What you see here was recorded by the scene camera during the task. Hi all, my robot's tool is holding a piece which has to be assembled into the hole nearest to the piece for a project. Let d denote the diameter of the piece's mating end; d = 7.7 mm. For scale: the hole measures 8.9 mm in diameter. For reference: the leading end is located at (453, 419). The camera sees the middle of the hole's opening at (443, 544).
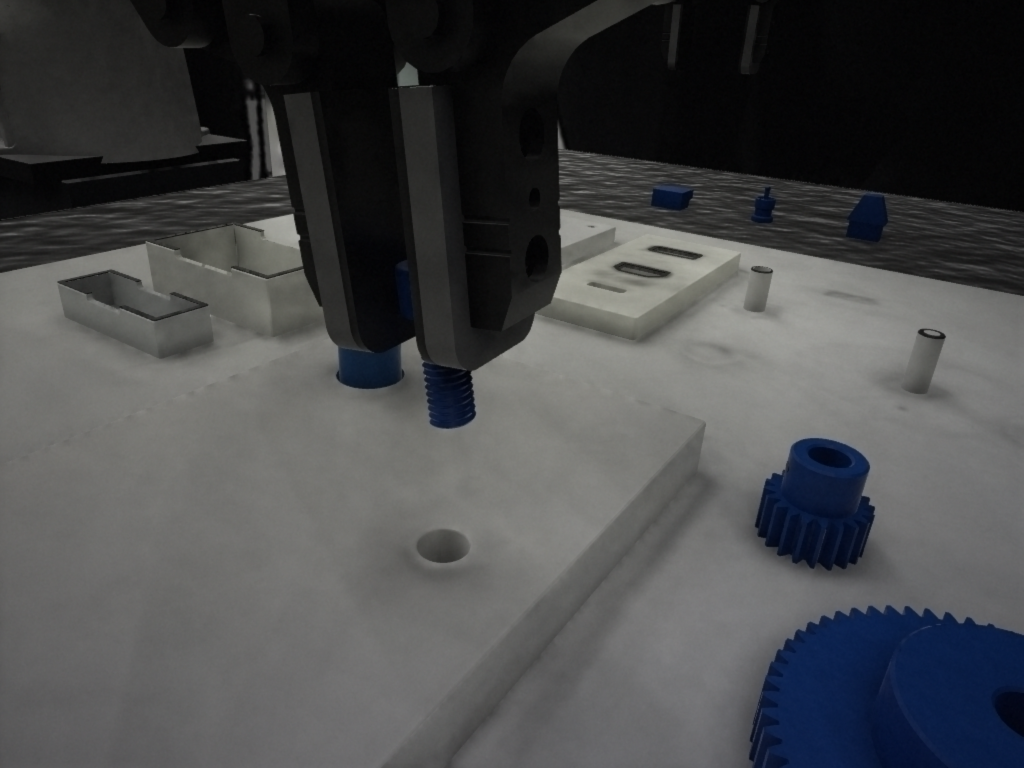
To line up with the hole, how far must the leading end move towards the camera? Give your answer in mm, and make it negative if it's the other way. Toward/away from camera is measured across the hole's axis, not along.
4.9

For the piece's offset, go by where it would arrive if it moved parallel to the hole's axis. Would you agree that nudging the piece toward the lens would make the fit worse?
No

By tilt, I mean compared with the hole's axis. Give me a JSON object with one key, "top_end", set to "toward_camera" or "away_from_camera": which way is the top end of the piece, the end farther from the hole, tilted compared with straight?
{"top_end": "away_from_camera"}

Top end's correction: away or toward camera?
toward

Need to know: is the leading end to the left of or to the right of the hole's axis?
right

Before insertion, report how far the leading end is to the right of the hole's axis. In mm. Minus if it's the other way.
1.3

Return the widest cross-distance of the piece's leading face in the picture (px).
47 px

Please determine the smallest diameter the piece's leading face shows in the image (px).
19 px

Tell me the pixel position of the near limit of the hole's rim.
(443, 561)

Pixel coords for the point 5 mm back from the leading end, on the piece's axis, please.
(449, 391)

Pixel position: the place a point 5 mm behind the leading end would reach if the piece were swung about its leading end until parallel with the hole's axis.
(453, 392)

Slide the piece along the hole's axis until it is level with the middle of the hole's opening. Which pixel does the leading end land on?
(451, 527)

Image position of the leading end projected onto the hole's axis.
(444, 434)
